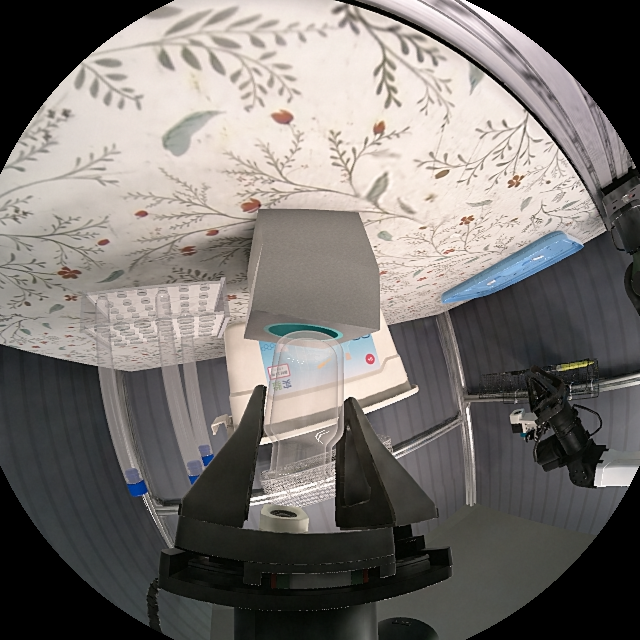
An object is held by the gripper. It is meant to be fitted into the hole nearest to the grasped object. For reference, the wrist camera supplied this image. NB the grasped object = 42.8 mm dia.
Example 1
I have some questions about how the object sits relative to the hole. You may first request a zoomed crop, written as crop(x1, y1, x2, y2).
crop(180, 230, 460, 510)
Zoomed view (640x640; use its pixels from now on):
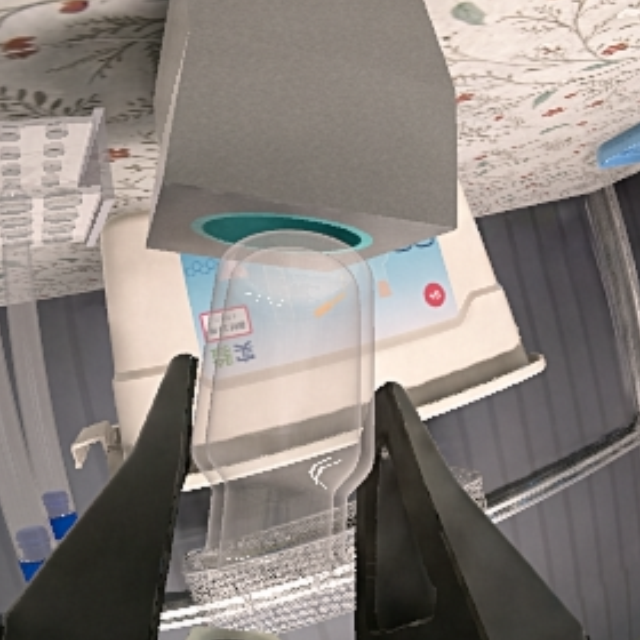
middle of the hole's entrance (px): (281, 236)
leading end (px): (295, 266)
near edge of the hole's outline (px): (281, 217)
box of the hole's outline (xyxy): [202, 216, 361, 251]
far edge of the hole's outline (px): (281, 250)
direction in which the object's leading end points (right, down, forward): [0.04, -0.79, 0.61]
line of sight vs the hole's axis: 78°
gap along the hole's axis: 8.1 mm
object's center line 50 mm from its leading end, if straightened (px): (282, 447)
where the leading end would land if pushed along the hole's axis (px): (297, 238)

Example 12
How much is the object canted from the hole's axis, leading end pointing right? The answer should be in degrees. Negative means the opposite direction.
0

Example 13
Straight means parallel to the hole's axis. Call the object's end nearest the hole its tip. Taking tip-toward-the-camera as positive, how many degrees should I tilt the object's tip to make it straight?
22 degrees

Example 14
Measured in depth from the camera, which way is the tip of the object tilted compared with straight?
Away from the camera

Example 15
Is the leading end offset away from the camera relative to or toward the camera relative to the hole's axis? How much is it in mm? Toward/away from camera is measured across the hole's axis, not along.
Unclear from this view: probably between 6.0 mm toward and 7.0 mm away. A closer look or another angle would help.
